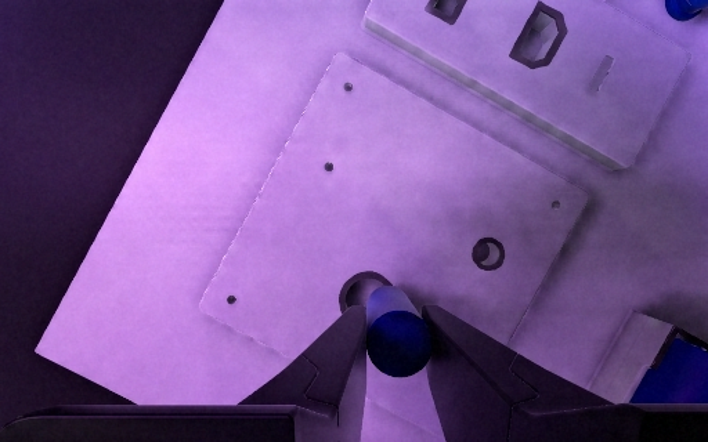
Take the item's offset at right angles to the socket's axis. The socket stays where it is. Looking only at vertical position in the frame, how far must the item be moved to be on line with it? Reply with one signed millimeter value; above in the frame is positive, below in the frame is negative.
+1.0 mm

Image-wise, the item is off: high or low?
Low

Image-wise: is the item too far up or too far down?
Too far down

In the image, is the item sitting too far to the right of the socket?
Yes

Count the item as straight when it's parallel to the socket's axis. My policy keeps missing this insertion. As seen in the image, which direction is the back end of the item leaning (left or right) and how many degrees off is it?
Left, 4 degrees

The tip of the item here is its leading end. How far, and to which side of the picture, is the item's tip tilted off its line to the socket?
4° to the right

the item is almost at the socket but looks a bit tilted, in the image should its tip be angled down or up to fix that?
its tip should be angled up.
